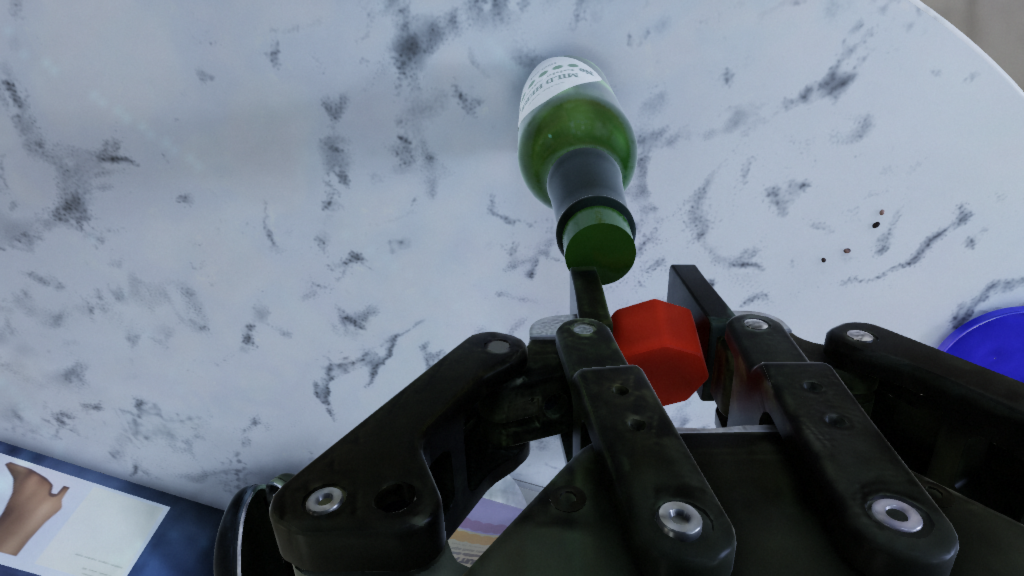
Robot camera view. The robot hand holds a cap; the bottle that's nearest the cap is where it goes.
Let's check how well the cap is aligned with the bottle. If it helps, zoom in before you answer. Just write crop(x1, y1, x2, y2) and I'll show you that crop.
crop(540, 170, 790, 420)
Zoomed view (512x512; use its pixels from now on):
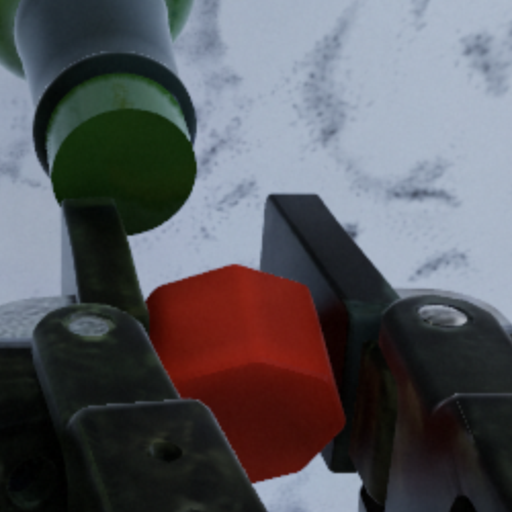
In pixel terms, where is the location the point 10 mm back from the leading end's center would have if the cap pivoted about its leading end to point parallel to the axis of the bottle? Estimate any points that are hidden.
[236, 388]
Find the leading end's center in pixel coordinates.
[220, 336]
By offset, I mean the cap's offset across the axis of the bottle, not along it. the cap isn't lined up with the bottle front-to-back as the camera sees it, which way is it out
back, away from the camera
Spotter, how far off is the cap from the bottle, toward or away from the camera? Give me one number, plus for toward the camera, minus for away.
-10.3 mm
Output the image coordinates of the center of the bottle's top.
[123, 174]
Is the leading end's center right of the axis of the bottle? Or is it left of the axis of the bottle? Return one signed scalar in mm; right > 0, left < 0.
6.5
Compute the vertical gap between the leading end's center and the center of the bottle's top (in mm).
26.9 mm
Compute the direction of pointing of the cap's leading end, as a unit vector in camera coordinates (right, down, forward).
[0.00, -0.67, 0.74]
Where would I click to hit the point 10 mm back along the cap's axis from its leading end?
[235, 399]
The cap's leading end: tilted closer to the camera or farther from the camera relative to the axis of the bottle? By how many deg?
Closer, 10.4°
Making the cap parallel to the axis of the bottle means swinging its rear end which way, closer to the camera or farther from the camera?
Closer
